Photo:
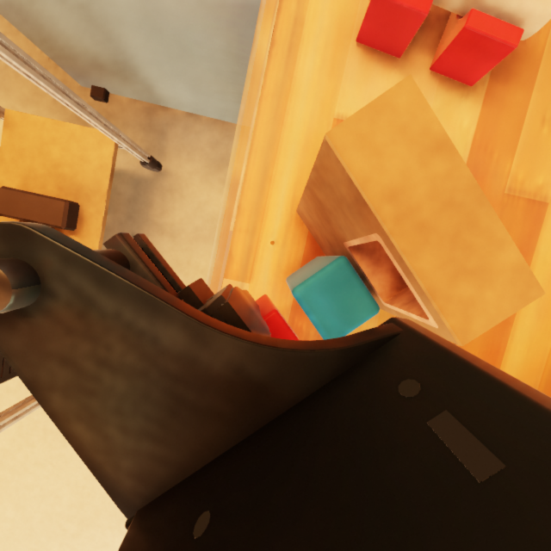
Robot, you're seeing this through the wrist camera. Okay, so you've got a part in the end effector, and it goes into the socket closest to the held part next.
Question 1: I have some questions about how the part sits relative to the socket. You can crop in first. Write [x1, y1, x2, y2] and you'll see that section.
[230, 200, 480, 450]
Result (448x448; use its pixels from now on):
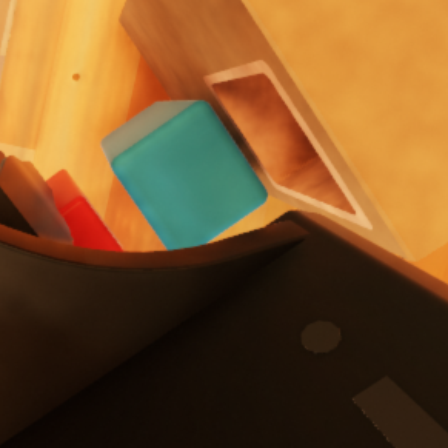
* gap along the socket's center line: 38.0 mm
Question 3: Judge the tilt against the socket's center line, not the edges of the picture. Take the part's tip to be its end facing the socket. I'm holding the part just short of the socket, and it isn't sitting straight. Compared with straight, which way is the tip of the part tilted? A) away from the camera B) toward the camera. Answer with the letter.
A
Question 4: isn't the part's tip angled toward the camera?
no
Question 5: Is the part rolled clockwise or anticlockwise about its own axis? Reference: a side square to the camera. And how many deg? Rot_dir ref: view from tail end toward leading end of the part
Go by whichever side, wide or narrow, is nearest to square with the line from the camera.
22° clockwise
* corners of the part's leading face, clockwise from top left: (63, 165), (129, 255), (173, 318), (82, 195)
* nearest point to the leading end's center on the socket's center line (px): (116, 240)
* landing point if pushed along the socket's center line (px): (263, 129)
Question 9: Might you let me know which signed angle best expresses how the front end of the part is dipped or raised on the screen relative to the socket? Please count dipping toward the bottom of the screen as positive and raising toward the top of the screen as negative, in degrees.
-4°
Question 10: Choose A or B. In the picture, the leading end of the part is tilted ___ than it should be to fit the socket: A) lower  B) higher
B
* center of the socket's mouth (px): (271, 138)
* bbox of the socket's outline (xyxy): [209, 72, 359, 216]
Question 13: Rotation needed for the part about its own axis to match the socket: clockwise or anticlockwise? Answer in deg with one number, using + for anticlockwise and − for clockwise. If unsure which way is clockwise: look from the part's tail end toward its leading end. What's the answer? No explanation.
7
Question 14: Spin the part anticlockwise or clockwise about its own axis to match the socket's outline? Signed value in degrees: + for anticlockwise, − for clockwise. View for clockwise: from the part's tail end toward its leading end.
7
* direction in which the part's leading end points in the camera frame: [0.80, -0.59, 0.06]
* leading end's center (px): (110, 231)
